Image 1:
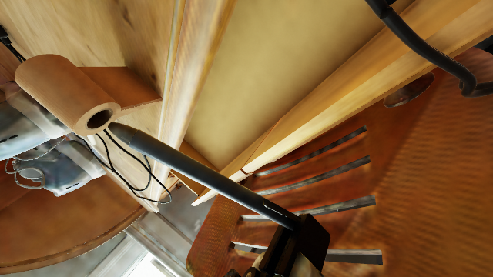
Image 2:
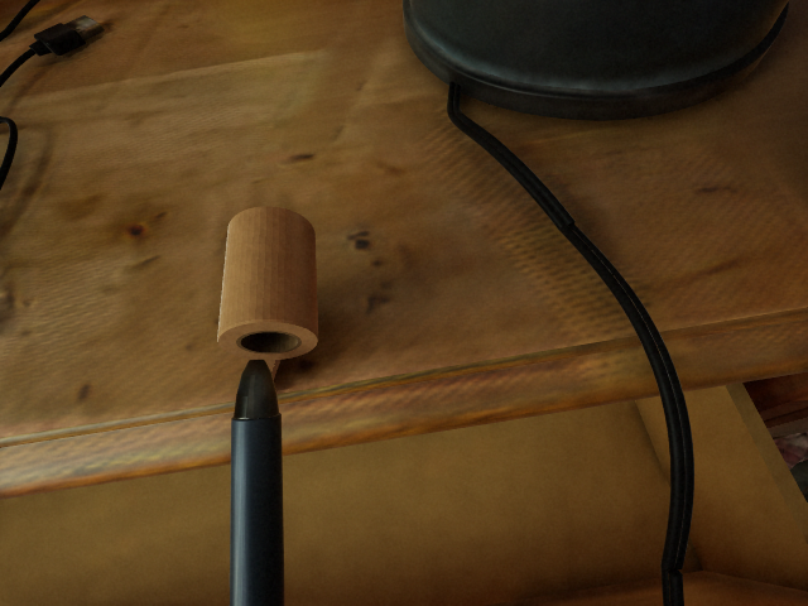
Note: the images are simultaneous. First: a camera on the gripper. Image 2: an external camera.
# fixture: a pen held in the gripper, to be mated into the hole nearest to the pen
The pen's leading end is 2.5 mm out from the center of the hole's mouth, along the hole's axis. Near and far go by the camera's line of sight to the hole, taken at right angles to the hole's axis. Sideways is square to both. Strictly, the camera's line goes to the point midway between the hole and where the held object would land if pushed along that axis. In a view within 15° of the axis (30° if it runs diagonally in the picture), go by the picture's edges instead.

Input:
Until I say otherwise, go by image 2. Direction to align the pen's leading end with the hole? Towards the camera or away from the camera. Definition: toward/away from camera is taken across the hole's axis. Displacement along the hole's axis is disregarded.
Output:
towards
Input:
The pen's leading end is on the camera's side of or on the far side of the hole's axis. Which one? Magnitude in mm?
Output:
far side, 3.1 mm
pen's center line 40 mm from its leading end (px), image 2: (257, 559)
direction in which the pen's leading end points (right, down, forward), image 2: [-0.08, -0.97, 0.22]
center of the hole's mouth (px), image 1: (99, 119)
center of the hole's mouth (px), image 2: (269, 342)
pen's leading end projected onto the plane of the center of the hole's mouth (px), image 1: (105, 121)
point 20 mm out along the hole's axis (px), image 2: (266, 436)
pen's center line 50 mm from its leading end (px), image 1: (200, 173)
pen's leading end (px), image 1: (109, 124)
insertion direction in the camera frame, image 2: [-0.13, -0.87, 0.47]
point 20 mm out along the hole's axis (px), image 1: (133, 148)
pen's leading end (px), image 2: (256, 358)
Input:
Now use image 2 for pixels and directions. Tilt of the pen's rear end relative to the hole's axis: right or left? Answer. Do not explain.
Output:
right
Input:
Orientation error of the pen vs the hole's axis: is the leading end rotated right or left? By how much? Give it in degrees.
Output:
left, 2°
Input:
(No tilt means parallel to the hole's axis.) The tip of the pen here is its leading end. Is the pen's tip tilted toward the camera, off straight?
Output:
Yes.
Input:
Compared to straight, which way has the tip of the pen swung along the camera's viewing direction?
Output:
Toward the camera
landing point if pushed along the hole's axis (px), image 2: (257, 348)
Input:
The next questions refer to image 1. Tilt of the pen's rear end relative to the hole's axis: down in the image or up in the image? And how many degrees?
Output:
up, 14°
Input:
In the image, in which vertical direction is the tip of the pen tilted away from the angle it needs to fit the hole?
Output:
Down
